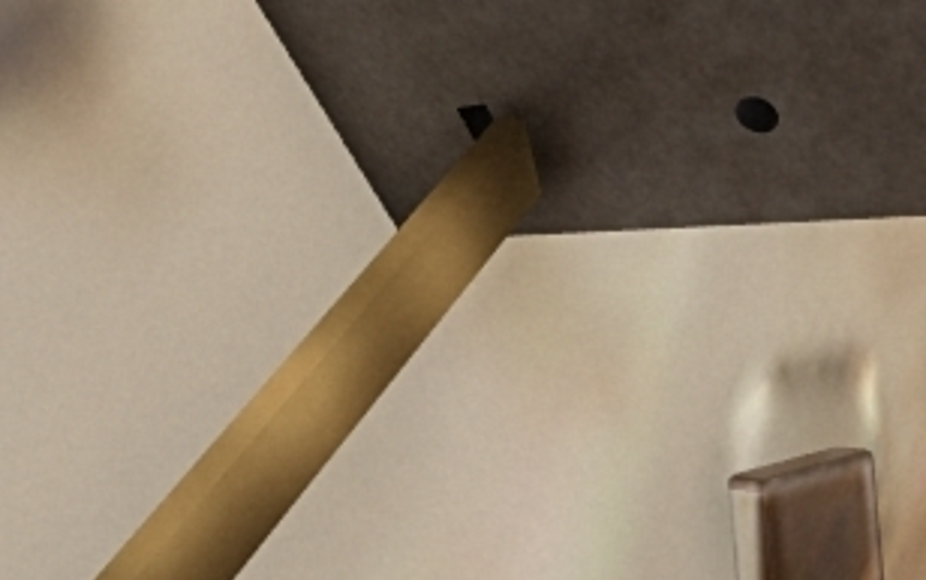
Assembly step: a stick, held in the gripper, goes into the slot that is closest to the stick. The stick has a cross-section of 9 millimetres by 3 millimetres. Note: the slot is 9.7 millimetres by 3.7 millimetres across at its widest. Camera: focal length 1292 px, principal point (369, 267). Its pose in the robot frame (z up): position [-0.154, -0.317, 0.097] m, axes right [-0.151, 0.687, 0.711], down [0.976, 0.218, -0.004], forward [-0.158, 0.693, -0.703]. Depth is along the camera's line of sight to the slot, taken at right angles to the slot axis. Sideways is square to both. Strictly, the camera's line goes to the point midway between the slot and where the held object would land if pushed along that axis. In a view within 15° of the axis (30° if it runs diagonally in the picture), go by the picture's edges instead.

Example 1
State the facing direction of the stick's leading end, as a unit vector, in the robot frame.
[-0.79, 0.61, 0.03]
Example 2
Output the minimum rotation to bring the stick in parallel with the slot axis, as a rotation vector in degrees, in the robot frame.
[-1, -1, 1]
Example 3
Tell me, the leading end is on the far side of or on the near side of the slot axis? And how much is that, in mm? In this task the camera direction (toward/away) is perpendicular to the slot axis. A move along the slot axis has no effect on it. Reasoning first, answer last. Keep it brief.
Leading end at (519, 155), slot at (492, 145)
Gap along the axis ≈ 0.4 mm
Pushed straight in, it lands at (521, 153)
Its miss has a component of 11.7 px to the near side
Scale that way ≈ 6.63 px/mm
Offset = 11.7 / 6.63 = 1.8 mm
Answer: 1.8 mm to the near side
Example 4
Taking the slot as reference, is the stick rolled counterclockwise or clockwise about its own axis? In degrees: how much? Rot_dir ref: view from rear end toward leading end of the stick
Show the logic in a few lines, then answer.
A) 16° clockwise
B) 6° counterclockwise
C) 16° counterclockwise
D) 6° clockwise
Across its leading end, its midline runs from (506, 153) to (533, 158)
Matched to the slot, that would run from (508, 156) to (531, 154)
So it's rolled about 16° clockwise
Answer: A
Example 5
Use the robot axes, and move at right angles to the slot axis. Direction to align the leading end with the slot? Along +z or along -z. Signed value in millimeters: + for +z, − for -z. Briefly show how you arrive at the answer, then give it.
Move right ≈ -2.8 mm, along [0.48, 0.66, 0.58]
Move to the far side ≈ 1.8 mm, along [0.34, 0.47, -0.81]
z: -2.8 × 0.58 + 1.8 × -0.81 = -3.1 mm
Answer: -3.1
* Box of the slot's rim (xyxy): [455, 103, 528, 185]
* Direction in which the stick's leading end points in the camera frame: [0.56, -0.64, 0.53]
